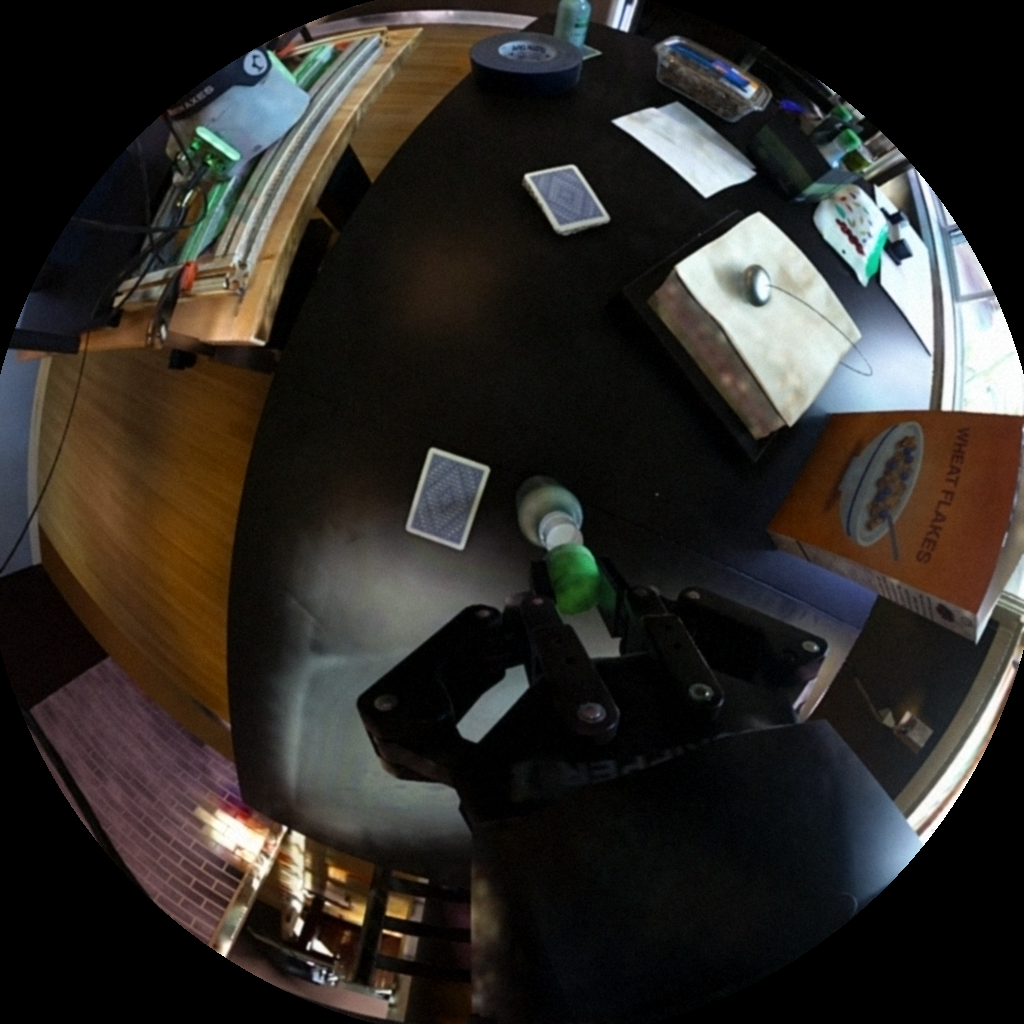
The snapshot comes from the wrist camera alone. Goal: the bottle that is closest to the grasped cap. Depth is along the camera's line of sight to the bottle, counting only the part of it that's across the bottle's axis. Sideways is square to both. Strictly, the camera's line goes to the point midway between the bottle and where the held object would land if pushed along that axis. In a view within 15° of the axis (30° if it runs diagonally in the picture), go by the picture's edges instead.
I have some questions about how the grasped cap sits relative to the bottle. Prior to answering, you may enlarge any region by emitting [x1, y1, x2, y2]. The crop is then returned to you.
[510, 500, 640, 630]
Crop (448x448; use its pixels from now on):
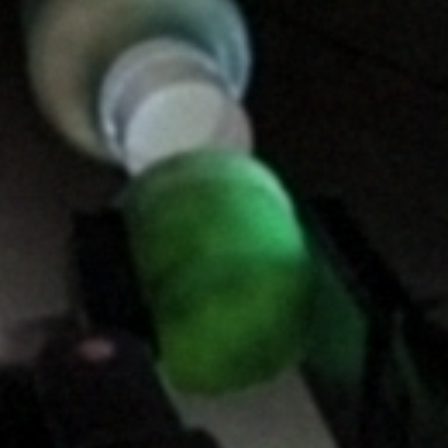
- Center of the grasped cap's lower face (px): [197, 223]
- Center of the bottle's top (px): [188, 145]
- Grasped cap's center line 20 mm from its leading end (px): [224, 315]
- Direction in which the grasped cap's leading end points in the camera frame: [-0.05, -0.46, 0.89]
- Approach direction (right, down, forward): [-0.01, -0.18, 0.98]
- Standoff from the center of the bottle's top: 30 mm
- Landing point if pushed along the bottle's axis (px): [168, 163]

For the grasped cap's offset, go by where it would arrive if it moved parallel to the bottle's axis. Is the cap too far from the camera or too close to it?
Too far from the camera, by 1 mm.

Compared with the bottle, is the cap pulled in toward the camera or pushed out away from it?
Pushed out

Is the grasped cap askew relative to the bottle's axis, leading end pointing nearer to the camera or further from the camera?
Nearer

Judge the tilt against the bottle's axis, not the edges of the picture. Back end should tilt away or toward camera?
toward
